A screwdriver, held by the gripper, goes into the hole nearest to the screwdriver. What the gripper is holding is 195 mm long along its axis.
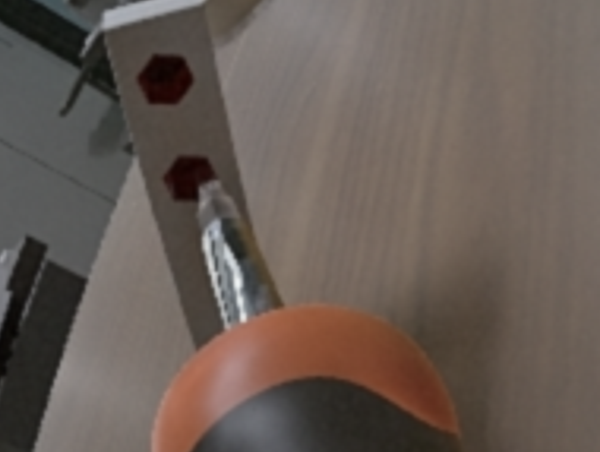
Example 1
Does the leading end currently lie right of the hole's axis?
yes
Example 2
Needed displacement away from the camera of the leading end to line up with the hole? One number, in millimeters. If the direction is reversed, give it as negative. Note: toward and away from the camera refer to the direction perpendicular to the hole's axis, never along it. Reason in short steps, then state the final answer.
Leading end at [208, 186], hole at [190, 179]
Gap along the axis ≈ 12.9 mm
Pushed straight in, it lands at [201, 162]
Its miss has a component of 12.8 px towards the camera
Scale that way ≈ 4.54 px/mm
Offset = 12.8 / 4.54 = 2.8 mm
Answer: 2.8
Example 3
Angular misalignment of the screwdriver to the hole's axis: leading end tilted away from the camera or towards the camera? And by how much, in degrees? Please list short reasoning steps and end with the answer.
If it were straight, the screwdriver would be seen about 23° from end-on
It's seen about 22° from end-on
Its back end leans 23 - 22 = 1° towards the camera, so its leading end points away from the camera
Answer: away, 1 deg
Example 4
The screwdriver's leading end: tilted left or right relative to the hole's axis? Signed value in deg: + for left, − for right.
1
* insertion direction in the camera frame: [-0.36, -0.55, 0.75]
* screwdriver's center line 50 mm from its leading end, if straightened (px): [255, 327]
